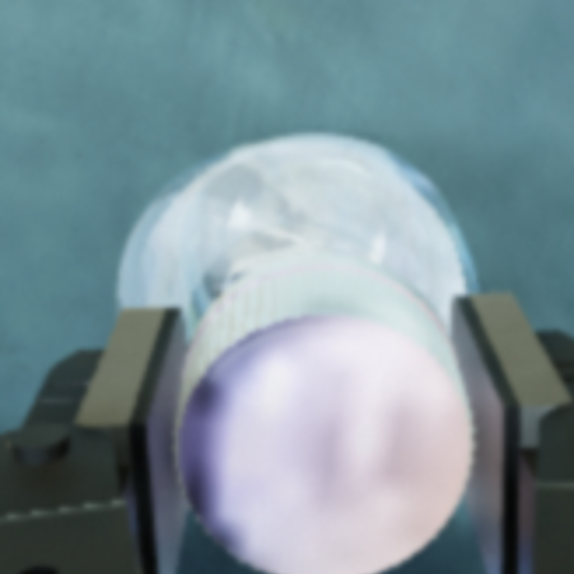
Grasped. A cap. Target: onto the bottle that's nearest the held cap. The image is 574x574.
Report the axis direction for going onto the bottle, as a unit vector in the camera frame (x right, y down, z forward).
[-0.03, -0.12, 0.99]

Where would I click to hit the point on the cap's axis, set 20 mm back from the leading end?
x=325, y=454

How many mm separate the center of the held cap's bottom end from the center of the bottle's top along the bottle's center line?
Can't tell exactly from nearly end-on: probably 0 to 9 mm. A look from the side would help.

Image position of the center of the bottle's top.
x=297, y=363

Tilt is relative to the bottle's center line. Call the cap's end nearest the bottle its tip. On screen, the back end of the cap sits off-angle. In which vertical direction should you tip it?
Up

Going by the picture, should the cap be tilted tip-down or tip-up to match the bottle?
tip-down

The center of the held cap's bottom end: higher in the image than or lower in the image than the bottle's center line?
Lower

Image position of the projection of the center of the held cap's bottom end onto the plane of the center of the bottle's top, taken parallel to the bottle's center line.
x=321, y=377

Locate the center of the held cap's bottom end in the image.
x=321, y=383

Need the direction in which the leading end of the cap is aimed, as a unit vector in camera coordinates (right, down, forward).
[-0.05, -0.30, 0.95]

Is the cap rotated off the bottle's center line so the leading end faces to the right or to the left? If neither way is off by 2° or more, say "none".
none

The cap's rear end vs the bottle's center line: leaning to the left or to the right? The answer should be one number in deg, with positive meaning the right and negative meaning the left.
0.7

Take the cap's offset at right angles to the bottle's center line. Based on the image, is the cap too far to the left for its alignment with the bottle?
No

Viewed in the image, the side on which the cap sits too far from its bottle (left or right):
Right
